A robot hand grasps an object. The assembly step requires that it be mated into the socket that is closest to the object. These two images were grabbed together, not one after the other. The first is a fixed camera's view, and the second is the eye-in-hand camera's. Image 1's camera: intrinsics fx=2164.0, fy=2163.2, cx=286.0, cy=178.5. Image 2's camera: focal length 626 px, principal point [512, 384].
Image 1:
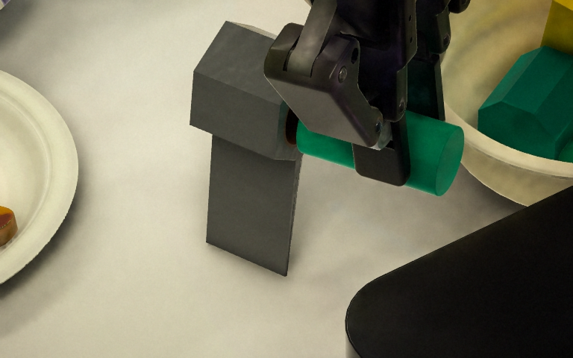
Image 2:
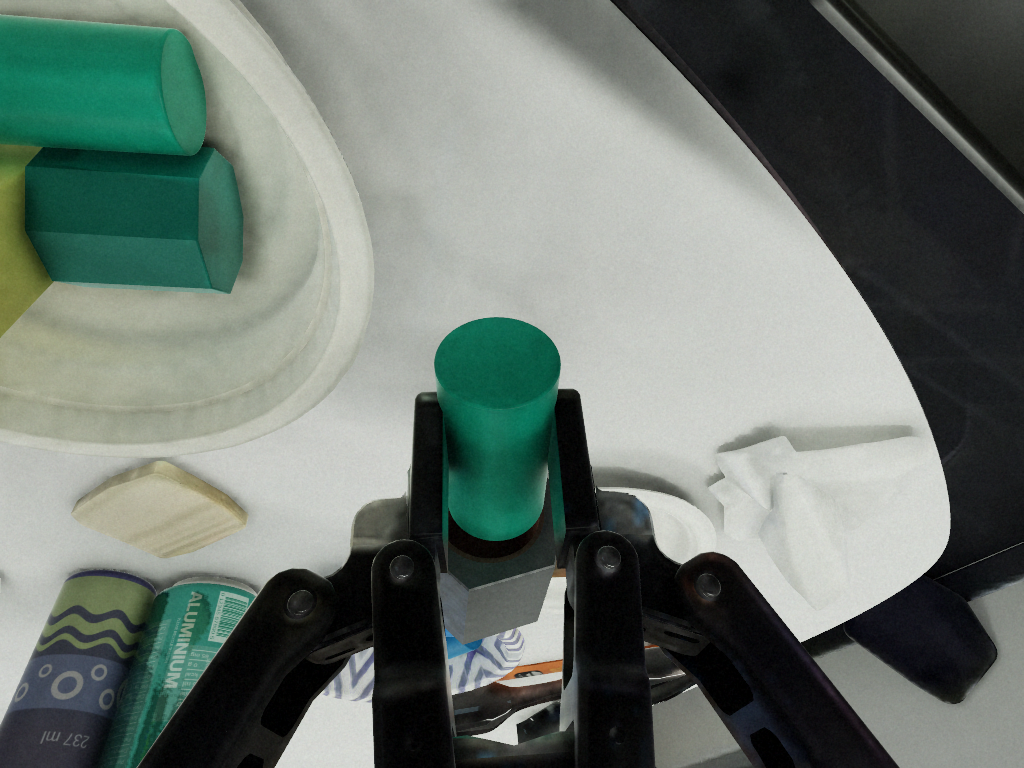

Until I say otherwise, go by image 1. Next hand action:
Swing the object's tail end 4.2 degrees toward the bottom of the picture, pivoting on its leading end. Shift the object 3 mm toward the top of the picture. Then slide it straight in.
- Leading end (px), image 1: [311, 118]
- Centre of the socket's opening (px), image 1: [305, 108]
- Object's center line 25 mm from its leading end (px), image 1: [369, 136]
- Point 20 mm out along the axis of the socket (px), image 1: [349, 126]
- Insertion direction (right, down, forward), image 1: [-0.85, -0.36, 0.38]
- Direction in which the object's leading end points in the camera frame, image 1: [-0.89, -0.29, 0.36]
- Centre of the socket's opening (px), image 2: [488, 510]
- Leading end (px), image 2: [495, 497]
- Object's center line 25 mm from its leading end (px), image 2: [496, 448]
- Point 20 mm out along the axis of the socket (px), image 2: [493, 472]
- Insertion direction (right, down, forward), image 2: [-0.10, 0.67, 0.73]
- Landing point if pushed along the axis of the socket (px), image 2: [494, 504]
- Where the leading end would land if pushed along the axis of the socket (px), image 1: [303, 115]
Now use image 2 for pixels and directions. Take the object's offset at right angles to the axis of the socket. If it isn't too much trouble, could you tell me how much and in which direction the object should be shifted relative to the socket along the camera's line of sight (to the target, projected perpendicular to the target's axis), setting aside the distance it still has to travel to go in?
2 mm toward the camera
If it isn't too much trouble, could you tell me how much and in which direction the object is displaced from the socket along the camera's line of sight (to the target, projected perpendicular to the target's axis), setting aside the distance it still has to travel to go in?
2 mm away from the camera
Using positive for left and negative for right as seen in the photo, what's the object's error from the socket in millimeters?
-2 mm
